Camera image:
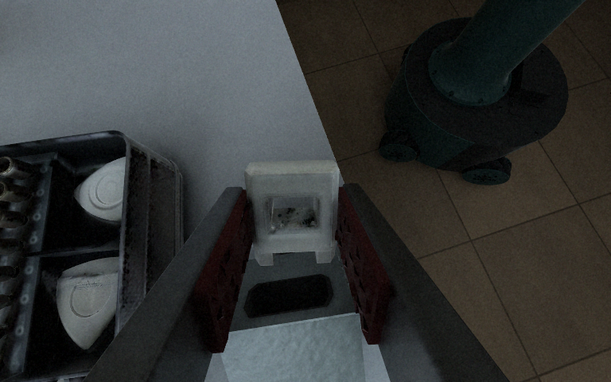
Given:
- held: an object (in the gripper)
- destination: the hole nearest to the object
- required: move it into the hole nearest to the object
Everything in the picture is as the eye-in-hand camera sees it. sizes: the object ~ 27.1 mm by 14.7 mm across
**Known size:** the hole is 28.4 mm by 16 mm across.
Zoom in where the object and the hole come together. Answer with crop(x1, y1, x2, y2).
crop(220, 90, 460, 330)
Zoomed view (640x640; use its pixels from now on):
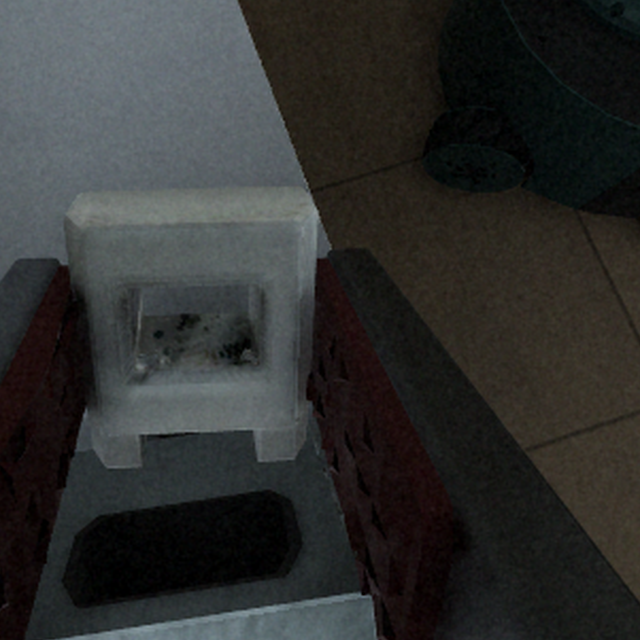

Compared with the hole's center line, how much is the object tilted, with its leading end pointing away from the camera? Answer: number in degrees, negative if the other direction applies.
8.8

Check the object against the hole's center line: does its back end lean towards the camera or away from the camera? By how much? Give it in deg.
8.8 degrees towards

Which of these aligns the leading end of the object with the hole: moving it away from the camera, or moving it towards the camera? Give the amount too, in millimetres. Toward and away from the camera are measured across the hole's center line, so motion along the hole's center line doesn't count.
1.2 mm towards

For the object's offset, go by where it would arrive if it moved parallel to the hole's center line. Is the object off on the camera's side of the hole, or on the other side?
the other side

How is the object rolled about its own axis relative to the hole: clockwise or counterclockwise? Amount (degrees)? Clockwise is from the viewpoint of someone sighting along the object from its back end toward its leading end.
0.8 degrees clockwise

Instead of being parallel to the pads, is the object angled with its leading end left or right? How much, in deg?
0.2 degrees right

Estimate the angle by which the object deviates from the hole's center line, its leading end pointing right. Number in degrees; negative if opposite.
-5.5

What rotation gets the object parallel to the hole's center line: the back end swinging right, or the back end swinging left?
left

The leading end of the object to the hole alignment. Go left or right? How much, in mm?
4.5 mm left

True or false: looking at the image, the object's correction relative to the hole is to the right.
False

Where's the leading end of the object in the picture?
(200, 443)

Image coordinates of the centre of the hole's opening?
(183, 543)

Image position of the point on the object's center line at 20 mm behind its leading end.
(194, 307)

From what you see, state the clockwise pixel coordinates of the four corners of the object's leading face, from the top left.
(105, 422), (293, 413), (307, 468), (93, 478)

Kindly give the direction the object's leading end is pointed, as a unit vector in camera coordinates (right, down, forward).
[0.02, 0.92, 0.39]

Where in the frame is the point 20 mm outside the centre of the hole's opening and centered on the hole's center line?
(158, 409)

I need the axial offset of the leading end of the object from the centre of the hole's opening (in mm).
13.4

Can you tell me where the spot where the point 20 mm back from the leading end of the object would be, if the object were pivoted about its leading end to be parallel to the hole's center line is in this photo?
(176, 300)

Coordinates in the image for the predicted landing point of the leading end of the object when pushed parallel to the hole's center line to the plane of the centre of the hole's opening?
(215, 529)
